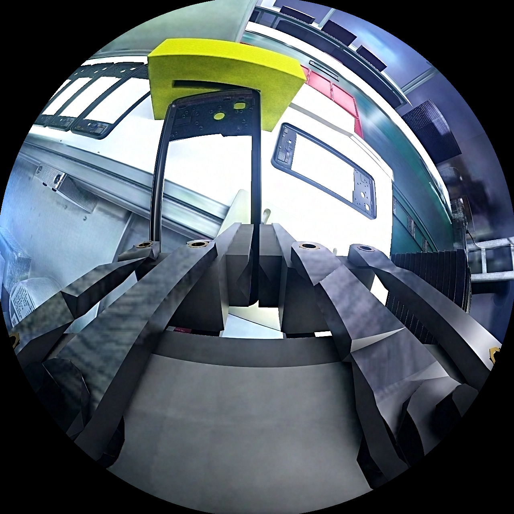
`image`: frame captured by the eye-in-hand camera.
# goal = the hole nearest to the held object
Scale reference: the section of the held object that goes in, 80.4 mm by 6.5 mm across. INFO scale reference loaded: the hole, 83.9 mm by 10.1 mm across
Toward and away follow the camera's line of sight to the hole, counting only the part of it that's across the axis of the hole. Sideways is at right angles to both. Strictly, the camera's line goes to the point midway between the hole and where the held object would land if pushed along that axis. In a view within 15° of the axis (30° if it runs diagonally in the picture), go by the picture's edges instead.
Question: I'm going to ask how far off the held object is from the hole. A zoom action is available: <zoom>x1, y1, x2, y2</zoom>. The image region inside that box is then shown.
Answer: <zoom>100, 0, 370, 270</zoom>
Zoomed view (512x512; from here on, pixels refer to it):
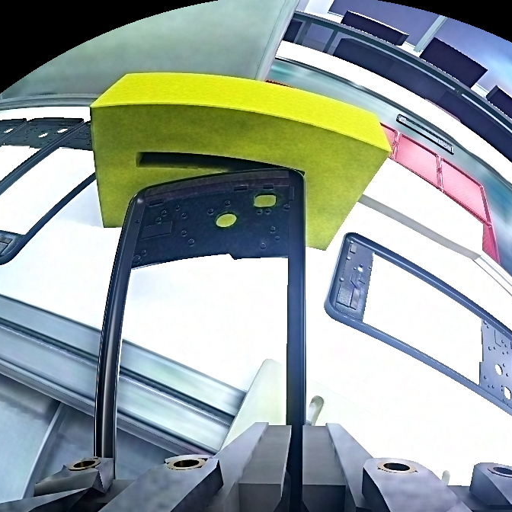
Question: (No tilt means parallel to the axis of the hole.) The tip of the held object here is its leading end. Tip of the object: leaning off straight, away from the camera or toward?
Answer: Toward
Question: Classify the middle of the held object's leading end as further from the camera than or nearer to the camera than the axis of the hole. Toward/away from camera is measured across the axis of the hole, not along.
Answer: Nearer
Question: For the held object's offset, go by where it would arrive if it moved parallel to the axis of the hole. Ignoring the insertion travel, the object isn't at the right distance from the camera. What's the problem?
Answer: It's too close to the camera.
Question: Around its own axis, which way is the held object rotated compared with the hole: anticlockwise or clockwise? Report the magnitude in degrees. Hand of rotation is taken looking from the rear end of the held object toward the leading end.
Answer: Anticlockwise, 19 degrees
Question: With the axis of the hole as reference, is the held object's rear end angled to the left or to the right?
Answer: Right
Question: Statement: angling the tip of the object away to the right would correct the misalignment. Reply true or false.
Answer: true
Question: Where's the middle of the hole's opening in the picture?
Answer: [219, 163]
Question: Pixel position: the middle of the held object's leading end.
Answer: [215, 177]
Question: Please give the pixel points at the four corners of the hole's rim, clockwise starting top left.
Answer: [135, 152], [305, 171], [299, 185], [136, 167]
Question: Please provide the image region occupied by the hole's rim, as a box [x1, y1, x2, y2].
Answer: [135, 152, 305, 185]
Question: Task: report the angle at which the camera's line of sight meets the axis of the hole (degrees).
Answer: 31 degrees
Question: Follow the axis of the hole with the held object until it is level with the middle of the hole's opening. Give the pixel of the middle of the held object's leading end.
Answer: [220, 161]
